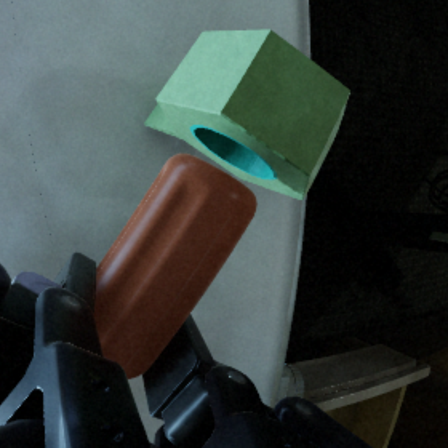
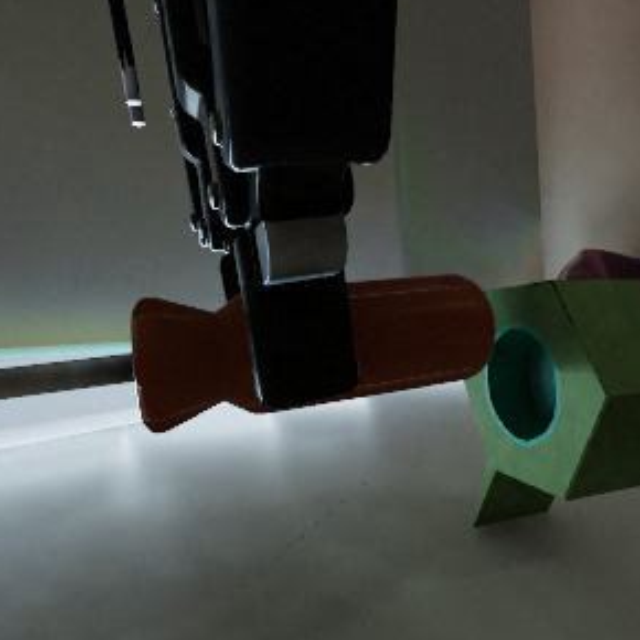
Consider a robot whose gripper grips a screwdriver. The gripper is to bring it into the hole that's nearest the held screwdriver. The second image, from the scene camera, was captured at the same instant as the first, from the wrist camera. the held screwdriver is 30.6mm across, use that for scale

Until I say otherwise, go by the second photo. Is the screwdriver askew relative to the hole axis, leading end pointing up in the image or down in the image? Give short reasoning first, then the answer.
Leading end at x=470, y=324
50 mm back along its center line: x=303, y=345
If it were straight, that would be at x=301, y=332
The difference has a component of 14.2 px down in the image
At about 3.93 px/mm, that's 14.2 / 3.93 = 3.6 mm
Its tail end leans asin(3.6 / 50) = 4° that way, so its leading end points up in the image
Answer: Up
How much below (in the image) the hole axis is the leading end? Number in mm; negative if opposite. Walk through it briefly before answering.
Leading end at x=470, y=324, hole at x=518, y=383
Gap along the axis ≈ 11.6 mm
Pushed straight in, it lands at x=504, y=323
Its miss has a component of 61.1 px up in the image
Scale that way ≈ 3.42 px/mm
Offset = 61.1 / 3.42 = 17.9 mm
Answer: -17.9
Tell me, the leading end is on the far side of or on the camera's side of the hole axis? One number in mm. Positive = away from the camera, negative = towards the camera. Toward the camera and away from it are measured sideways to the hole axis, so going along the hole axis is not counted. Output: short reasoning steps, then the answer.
The second photo: leading end at x=470, y=324, hole at x=518, y=383
The first photo: leading end at x=219, y=173, hole at x=232, y=153
Let g be the gap along the axis, d the offset away from the second photo's camera, and s the offset downward in the second photo
s ≈ -17.9 mm
In the second photo it looks 10.8 mm out along the axis: 0.81 g + 0.58 d + 0.04 s = 10.8
In the first photo it looks -0.3 mm across the axis (right is positive): -0.98 d - 0.19 s = -0.3
Solving: g = 11.5 mm, d = 3.8 mm
Answer: 3.8
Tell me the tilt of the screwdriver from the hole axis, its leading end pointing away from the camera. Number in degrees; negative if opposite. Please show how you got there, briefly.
If it were straight, the screwdriver would be seen about 59° from end-on
It's seen about 57° from end-on
Its tail end leans 59 - 57 = 2° towards the camera, so its leading end points away from the camera
Answer: 2
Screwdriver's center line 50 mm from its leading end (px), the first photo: x=127, y=312
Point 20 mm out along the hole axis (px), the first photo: x=201, y=202
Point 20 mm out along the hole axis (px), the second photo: x=457, y=389
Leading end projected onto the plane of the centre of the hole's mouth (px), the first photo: x=239, y=141
